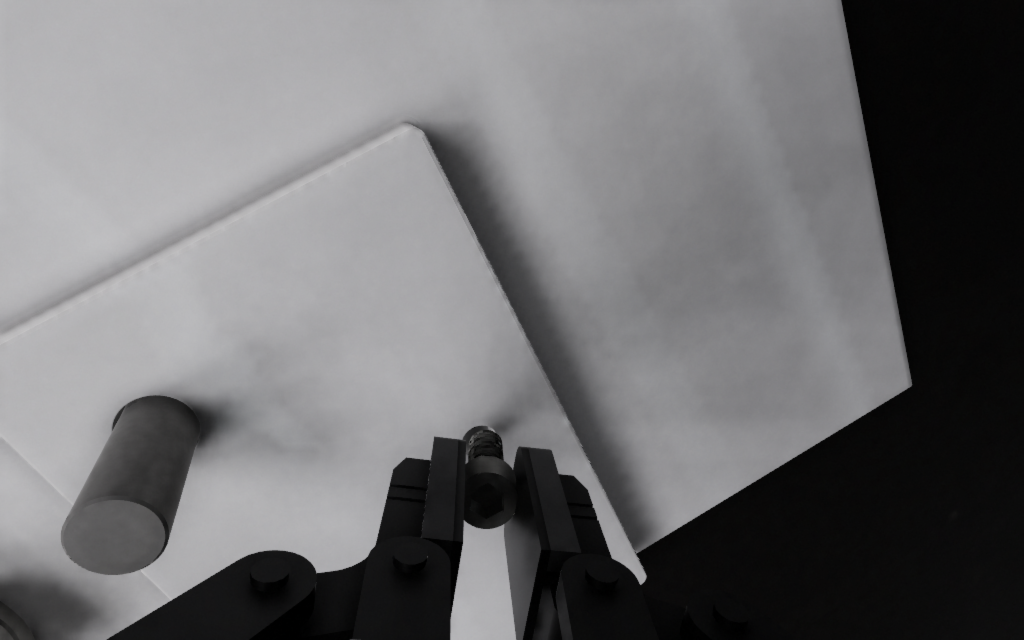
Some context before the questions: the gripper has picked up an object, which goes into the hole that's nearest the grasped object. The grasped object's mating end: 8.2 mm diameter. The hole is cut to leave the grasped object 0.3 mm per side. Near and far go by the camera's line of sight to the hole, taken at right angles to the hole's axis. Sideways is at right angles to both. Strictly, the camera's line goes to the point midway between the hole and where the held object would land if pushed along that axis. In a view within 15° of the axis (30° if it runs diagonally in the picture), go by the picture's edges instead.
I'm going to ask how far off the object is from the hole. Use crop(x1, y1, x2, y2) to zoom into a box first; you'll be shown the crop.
crop(400, 370, 580, 550)
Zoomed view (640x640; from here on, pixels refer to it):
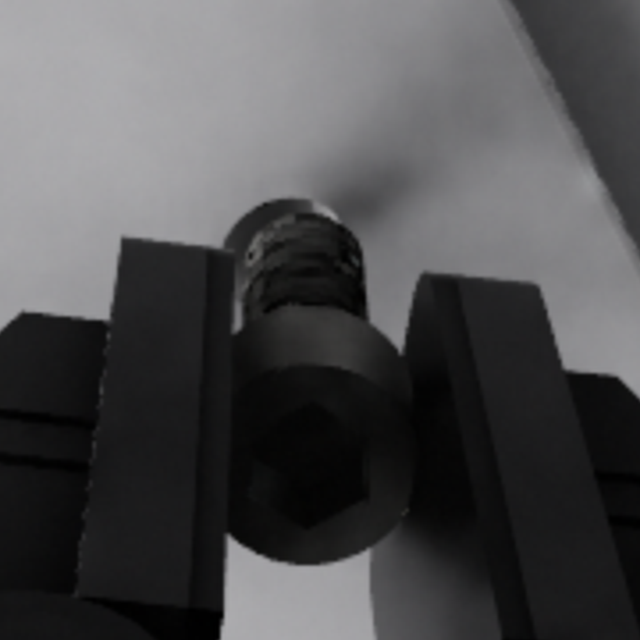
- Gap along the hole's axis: 5.8 mm
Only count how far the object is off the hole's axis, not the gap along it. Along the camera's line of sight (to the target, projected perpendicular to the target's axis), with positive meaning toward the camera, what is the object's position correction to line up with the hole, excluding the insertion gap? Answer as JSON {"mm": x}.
{"mm": -2.6}
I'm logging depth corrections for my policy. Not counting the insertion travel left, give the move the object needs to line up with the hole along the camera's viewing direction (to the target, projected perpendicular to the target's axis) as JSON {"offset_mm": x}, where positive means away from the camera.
{"offset_mm": 2.6}
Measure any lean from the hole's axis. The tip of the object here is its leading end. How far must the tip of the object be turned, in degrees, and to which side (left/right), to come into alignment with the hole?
9 degrees, left
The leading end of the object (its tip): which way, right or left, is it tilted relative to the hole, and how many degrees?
Right, 9°
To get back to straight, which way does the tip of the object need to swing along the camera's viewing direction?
Toward the camera
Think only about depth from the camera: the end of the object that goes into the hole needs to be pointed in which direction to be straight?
Toward the camera
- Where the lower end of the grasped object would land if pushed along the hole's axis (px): (283, 221)
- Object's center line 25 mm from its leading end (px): (308, 439)
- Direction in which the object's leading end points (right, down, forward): [-0.05, -0.22, 0.97]
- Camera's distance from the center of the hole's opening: 16.9 cm
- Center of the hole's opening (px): (284, 256)
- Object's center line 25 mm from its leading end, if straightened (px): (408, 484)
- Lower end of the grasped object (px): (304, 264)
